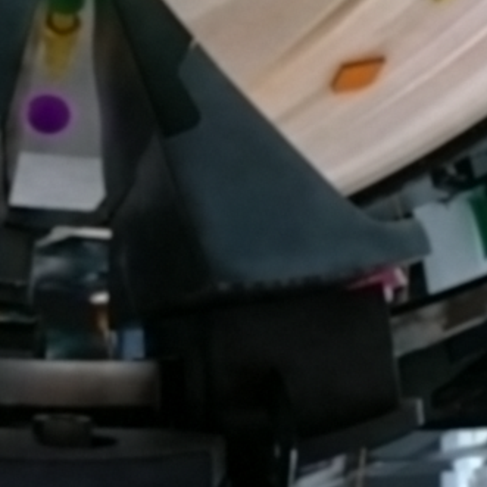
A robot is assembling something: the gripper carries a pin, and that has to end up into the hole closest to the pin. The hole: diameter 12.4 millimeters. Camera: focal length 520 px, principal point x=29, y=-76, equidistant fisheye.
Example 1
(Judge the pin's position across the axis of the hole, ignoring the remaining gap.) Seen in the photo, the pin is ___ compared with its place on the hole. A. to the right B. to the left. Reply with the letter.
B
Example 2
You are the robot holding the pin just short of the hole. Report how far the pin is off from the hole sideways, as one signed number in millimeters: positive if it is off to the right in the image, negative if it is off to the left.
-0.9 mm
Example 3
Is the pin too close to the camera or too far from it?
Too far
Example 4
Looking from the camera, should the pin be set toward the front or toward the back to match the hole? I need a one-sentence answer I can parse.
It should be set toward the front.
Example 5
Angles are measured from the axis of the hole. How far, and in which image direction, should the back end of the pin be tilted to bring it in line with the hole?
4° to the right
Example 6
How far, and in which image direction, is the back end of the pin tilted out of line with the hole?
4° to the left
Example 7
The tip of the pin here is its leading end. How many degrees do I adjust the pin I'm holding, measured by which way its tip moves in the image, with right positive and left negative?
-4°
